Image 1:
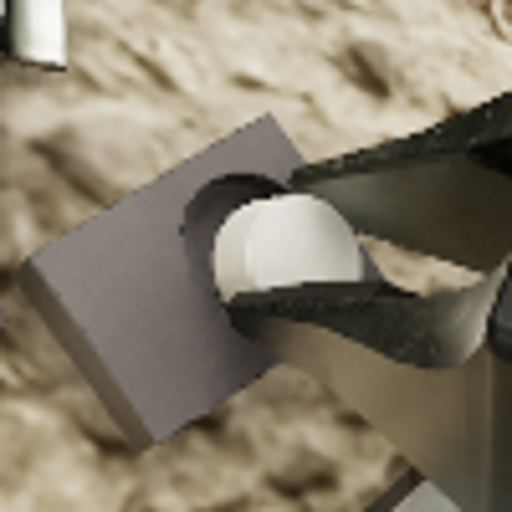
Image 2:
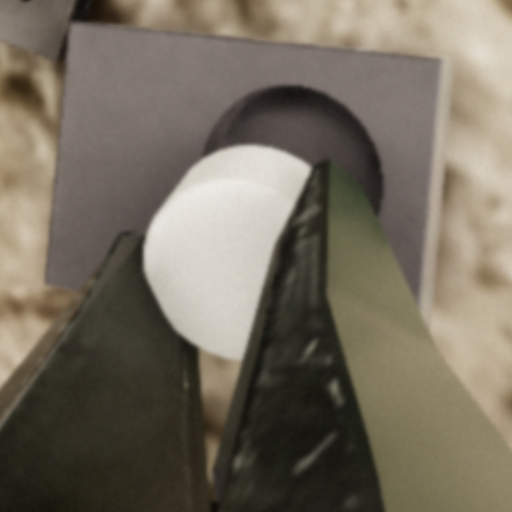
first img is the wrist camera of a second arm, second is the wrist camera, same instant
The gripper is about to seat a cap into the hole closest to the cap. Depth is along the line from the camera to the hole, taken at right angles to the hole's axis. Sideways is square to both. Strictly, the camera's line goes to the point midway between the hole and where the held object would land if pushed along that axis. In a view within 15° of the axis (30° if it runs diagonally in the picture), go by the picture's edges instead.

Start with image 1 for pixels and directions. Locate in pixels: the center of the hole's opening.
x=250, y=239
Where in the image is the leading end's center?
x=269, y=266
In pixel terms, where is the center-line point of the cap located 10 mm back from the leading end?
x=294, y=263
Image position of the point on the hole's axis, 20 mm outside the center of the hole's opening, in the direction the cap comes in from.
x=280, y=217
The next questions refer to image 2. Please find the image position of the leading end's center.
x=258, y=228
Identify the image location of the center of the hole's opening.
x=288, y=180
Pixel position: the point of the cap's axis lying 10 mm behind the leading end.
x=244, y=258
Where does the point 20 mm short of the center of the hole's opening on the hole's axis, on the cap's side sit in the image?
x=249, y=200
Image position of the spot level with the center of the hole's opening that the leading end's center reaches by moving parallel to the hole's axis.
x=269, y=221
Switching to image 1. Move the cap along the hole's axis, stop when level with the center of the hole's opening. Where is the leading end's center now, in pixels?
x=260, y=272
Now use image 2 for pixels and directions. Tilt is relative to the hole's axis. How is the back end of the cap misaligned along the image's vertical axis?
Tilted down
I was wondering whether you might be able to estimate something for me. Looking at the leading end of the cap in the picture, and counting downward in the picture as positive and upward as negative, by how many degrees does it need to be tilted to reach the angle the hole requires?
+15°
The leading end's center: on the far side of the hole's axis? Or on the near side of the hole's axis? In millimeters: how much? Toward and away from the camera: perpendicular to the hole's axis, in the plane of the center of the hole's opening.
6.8 mm to the far side
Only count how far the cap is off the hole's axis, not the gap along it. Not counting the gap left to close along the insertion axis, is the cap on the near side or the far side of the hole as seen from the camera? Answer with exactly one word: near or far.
far
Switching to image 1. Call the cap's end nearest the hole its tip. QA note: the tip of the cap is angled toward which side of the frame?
Left
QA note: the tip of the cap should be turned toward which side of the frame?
Right
